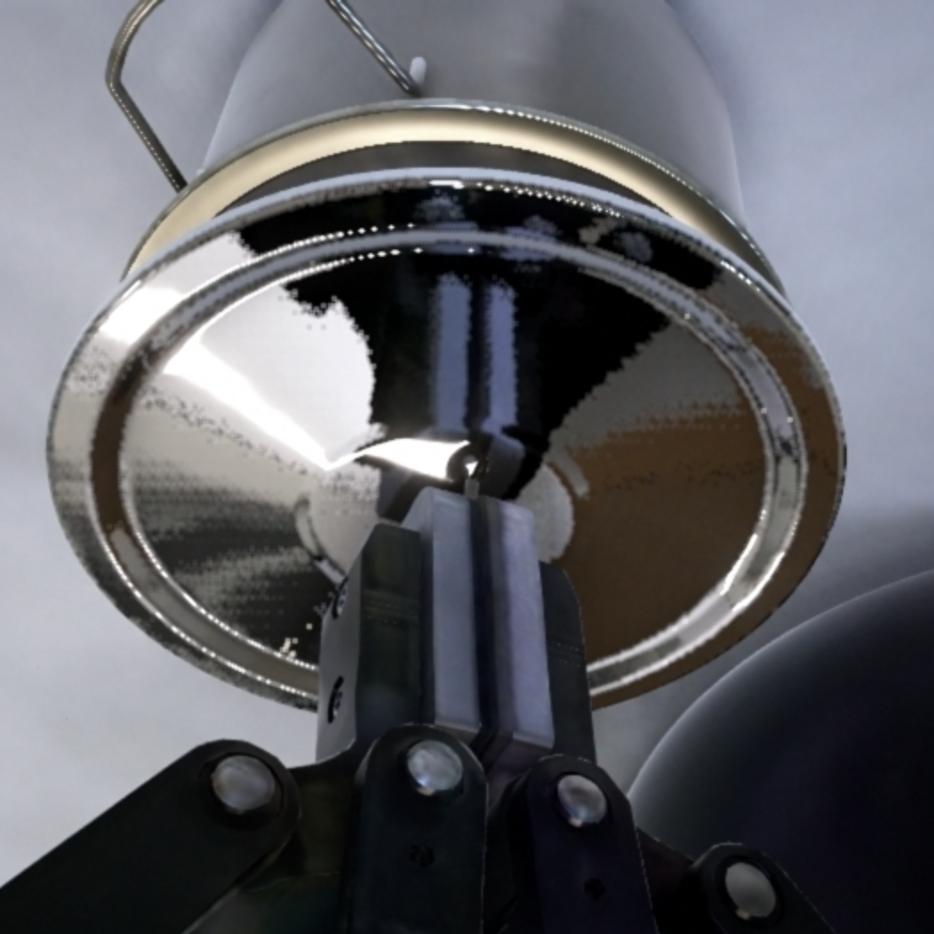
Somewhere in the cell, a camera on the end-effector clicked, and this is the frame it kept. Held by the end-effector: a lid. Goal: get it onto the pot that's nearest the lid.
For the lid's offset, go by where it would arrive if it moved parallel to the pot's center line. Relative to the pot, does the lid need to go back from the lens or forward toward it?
Back from the lens, 4.6 mm.
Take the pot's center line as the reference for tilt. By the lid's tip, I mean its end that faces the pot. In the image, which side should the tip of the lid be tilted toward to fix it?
Right
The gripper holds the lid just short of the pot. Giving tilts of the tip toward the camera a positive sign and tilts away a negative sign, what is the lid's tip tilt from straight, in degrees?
+3°
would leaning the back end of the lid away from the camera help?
no
